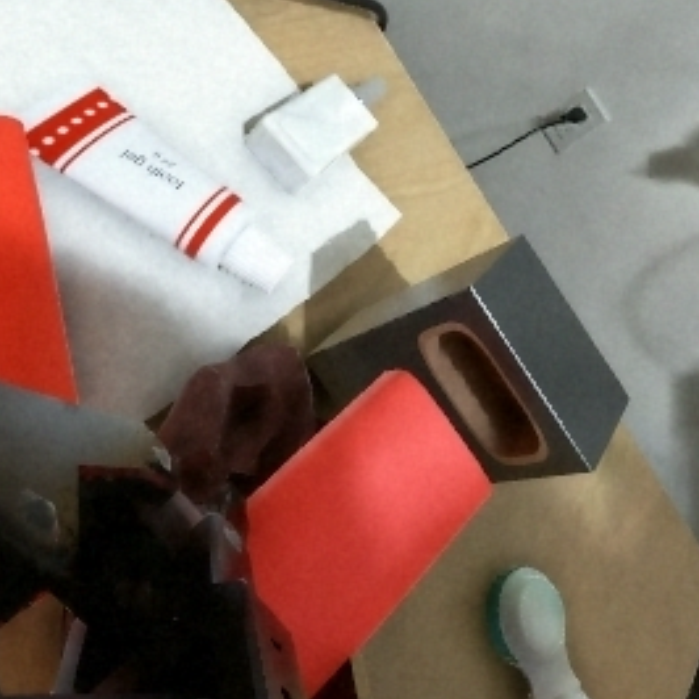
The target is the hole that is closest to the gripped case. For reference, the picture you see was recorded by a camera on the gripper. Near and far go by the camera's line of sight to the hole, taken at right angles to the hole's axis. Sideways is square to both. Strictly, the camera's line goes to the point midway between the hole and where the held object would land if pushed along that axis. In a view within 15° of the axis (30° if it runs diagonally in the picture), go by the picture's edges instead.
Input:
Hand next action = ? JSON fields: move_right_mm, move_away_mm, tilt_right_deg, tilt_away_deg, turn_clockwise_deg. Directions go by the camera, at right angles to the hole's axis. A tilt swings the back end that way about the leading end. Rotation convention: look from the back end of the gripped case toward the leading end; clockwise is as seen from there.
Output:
{"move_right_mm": 3.4, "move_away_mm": 0.9, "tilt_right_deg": 5, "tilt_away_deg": -15, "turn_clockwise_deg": 0}

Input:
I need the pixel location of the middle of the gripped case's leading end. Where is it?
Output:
(437, 430)

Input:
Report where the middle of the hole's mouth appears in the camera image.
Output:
(481, 395)

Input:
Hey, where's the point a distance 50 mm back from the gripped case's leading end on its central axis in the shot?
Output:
(292, 582)

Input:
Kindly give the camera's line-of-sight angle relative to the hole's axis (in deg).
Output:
50°

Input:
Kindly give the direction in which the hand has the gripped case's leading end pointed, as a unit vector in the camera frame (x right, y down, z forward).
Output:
[0.69, -0.52, 0.51]

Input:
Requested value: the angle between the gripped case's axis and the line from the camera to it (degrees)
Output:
70°

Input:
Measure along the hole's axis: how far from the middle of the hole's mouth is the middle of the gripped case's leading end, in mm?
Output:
19.9 mm

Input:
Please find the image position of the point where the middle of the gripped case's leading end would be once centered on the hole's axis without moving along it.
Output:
(446, 441)

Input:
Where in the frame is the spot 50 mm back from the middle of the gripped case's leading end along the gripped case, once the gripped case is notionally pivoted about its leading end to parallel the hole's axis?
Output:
(314, 585)

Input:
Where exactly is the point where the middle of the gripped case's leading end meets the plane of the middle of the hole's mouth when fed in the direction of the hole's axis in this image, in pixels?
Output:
(473, 386)

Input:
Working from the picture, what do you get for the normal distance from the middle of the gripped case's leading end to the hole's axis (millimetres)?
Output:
3.5 mm
